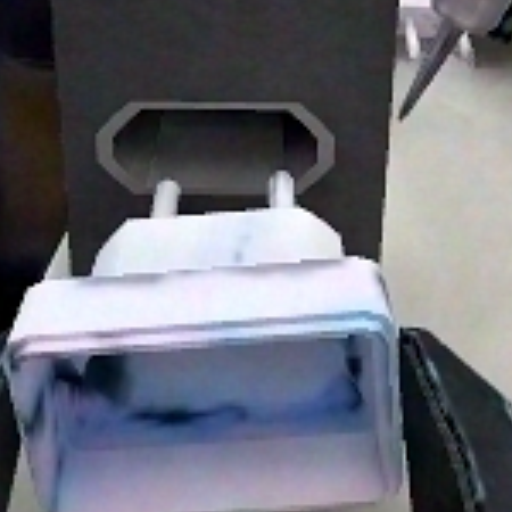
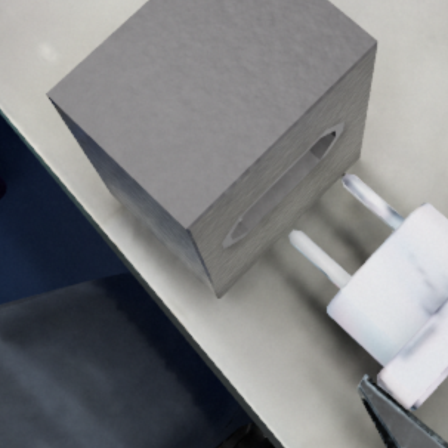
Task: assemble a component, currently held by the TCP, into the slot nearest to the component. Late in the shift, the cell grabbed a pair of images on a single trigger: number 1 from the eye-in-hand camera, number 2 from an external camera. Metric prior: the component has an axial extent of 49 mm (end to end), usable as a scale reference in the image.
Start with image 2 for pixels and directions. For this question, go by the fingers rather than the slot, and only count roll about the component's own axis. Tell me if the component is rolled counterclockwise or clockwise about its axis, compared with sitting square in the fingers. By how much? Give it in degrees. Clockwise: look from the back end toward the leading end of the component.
8° counterclockwise
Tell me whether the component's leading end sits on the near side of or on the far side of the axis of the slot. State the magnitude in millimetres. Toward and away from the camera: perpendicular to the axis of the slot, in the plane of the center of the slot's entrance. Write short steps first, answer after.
Image 2: leading end at [318, 204], slot at [284, 185]
Image 1: leading end at [224, 180], slot at [215, 149]
Let g be the gap along the axis, d the offset away from image 2's camera, and s the offset downward in image 2
s ≈ -2.0 mm
In image 2 it looks 9.3 mm out along the axis: 0.97 g + 0.22 d = 9.3
In image 1 it looks 4.8 mm out along the axis: 0.53 g + 0.81 d + 0.25 s = 4.8
Solving: g = 9.5 mm, d = 0.3 mm
Final answer: 0.3 mm to the far side
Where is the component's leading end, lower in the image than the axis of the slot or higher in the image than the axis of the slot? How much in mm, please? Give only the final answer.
2.0 mm higher
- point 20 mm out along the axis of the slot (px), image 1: [208, 219]
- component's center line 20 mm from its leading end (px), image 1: [219, 260]
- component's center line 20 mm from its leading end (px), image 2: [380, 260]
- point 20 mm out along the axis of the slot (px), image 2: [344, 240]
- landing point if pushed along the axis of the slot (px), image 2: [290, 179]
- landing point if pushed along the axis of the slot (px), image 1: [226, 149]
